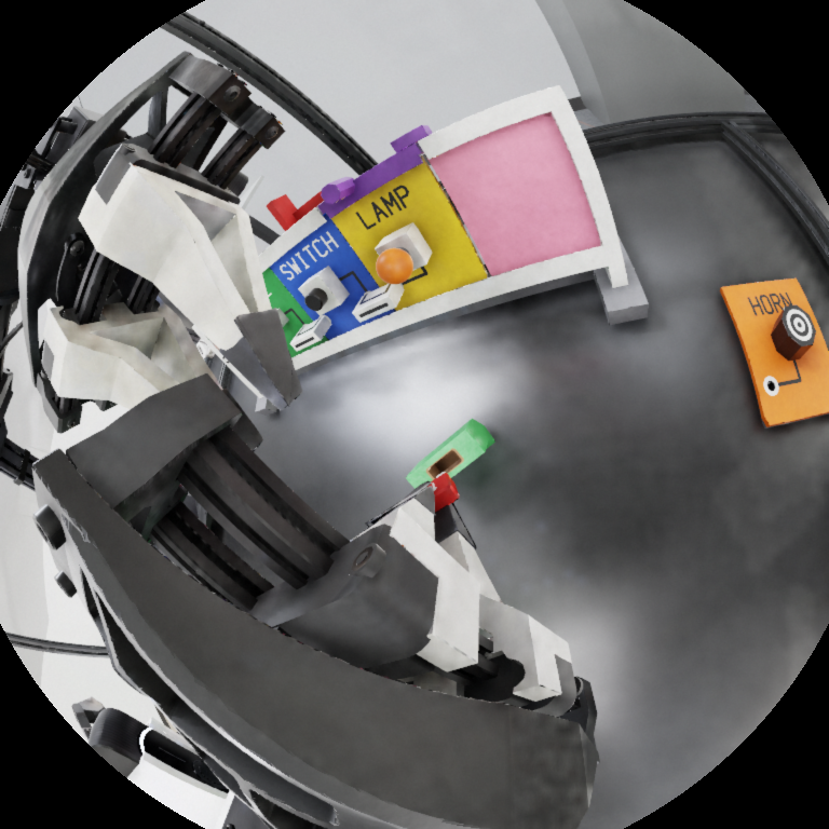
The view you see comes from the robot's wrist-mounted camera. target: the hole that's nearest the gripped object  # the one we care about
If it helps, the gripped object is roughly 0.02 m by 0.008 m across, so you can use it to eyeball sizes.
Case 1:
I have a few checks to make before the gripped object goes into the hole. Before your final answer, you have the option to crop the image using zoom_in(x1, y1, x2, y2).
zoom_in(370, 430, 480, 540)
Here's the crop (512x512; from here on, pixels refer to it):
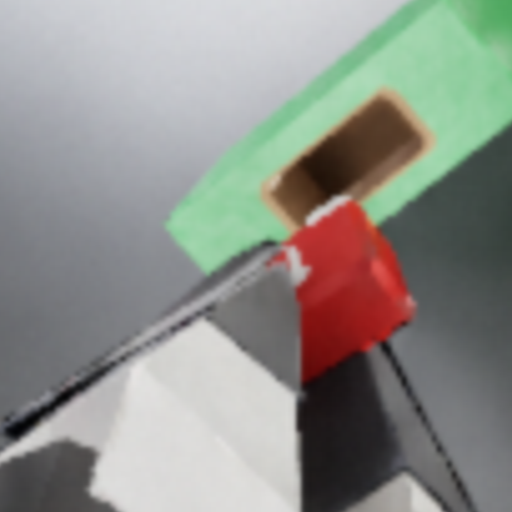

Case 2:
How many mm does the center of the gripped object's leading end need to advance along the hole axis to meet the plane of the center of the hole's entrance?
41 mm

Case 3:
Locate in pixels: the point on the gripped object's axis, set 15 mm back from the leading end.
[291, 302]

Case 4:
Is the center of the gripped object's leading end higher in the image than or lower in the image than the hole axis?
higher

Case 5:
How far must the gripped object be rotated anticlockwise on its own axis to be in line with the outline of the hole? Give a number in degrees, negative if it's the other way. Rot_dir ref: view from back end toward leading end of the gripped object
9

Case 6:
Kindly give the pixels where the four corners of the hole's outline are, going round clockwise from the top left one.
[263, 187], [383, 91], [430, 145], [308, 239]

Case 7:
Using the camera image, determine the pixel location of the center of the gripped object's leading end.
[278, 236]

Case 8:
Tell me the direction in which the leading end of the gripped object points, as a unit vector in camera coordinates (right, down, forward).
[-0.04, -0.22, 0.97]

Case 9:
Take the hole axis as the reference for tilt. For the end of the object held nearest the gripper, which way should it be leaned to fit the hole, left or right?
left

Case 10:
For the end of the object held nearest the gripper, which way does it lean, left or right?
right

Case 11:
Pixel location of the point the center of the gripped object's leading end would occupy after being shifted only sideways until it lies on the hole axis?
[267, 293]

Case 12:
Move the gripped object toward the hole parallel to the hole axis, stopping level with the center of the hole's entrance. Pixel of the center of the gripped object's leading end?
[355, 119]

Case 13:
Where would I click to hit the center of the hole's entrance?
[345, 167]
